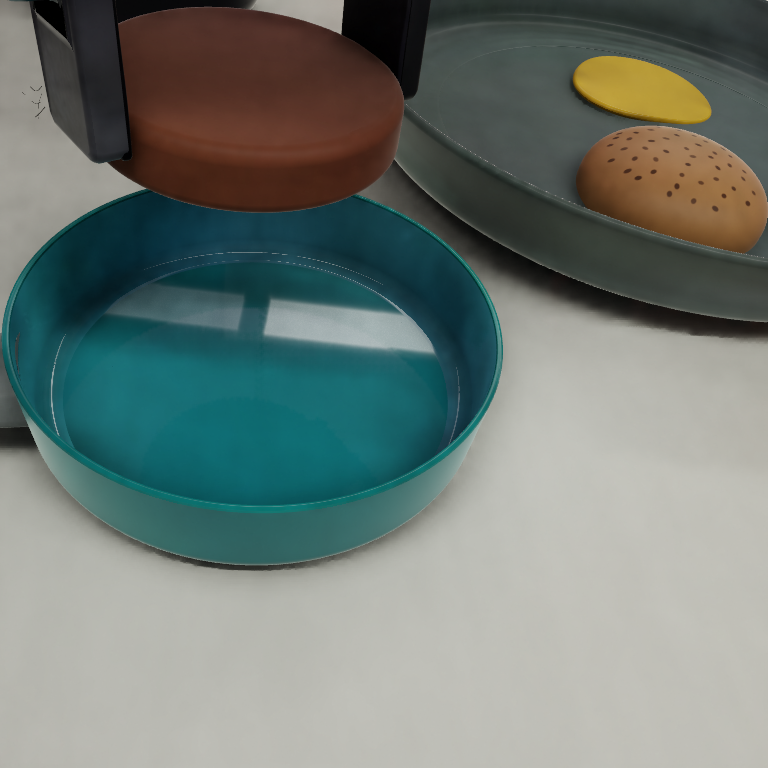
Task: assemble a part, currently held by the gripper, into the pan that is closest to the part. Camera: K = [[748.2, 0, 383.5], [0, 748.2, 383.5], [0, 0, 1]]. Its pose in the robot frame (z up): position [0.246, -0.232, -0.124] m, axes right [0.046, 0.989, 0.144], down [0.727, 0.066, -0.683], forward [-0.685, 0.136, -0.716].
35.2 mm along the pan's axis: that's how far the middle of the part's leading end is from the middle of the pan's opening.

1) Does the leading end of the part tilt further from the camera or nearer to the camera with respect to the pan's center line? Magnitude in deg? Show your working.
If it were straight, the part would be seen about 62° from end-on
It's seen about 61° from end-on
Its back end leans 62 - 61 = 1° nearer to the camera, so its leading end points further from the camera
Answer: 1 degree further

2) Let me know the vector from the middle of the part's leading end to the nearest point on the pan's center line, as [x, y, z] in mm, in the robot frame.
[16.9, 6.4, 0.0]

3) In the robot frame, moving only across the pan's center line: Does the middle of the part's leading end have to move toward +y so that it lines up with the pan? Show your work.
Move to the right ≈ 5.4 mm, along [-0.05, 1.00, 0.00]
Move further from the camera ≈ -17.2 mm, along [-1.00, -0.05, 0.00]
y: 5.4 × 1.0 + -17.2 × -0.05 = 6.3 mm
Answer: yes

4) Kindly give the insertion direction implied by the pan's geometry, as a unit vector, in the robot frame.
[0.00, 0.00, -1.00]

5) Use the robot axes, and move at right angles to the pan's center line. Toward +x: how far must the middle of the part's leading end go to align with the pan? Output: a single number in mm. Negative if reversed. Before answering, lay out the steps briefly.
Move to the right ≈ 5.4 mm, along [-0.05, 1.00, 0.00]
Move further from the camera ≈ -17.2 mm, along [-1.00, -0.05, 0.00]
x: 5.4 × -0.05 + -17.2 × -1.0 = 16.9 mm
Answer: 16.9

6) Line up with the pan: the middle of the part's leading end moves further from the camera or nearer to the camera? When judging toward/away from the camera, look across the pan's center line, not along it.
nearer

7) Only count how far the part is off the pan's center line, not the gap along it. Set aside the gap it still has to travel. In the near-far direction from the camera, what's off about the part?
It's too far from the camera.
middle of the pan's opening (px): (266, 307)
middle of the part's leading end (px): (246, 130)
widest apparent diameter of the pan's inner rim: 488 px
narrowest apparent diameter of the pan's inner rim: 325 px
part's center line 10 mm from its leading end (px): (247, 85)
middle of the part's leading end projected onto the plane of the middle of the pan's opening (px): (245, 261)
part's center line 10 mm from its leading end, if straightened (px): (247, 85)
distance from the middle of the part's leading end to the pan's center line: 18.1 mm
